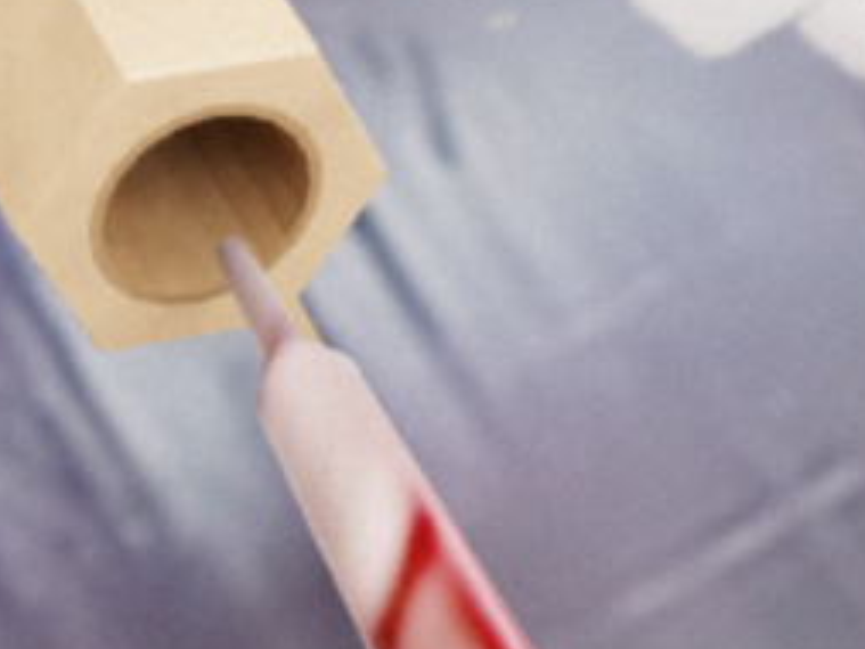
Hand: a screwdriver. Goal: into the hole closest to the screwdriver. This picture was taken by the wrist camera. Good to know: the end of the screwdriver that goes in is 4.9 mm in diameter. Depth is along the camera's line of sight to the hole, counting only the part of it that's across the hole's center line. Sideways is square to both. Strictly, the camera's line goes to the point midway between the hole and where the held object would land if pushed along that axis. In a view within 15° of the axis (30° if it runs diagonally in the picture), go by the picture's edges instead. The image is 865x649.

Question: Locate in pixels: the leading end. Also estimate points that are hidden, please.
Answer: [228, 247]
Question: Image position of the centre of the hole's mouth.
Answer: [206, 206]
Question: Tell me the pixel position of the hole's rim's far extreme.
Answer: [246, 274]
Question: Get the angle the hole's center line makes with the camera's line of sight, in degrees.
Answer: 45 degrees
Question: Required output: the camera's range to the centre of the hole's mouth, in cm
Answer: 18.8 cm
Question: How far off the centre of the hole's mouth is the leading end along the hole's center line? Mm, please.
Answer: 3.0 mm
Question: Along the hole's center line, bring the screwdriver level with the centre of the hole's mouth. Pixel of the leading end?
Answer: [204, 207]
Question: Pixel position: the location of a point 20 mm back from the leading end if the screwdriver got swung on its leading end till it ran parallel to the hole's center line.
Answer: [397, 532]
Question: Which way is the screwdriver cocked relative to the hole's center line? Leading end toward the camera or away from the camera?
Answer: Away
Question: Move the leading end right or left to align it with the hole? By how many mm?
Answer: Right, 0.1 mm
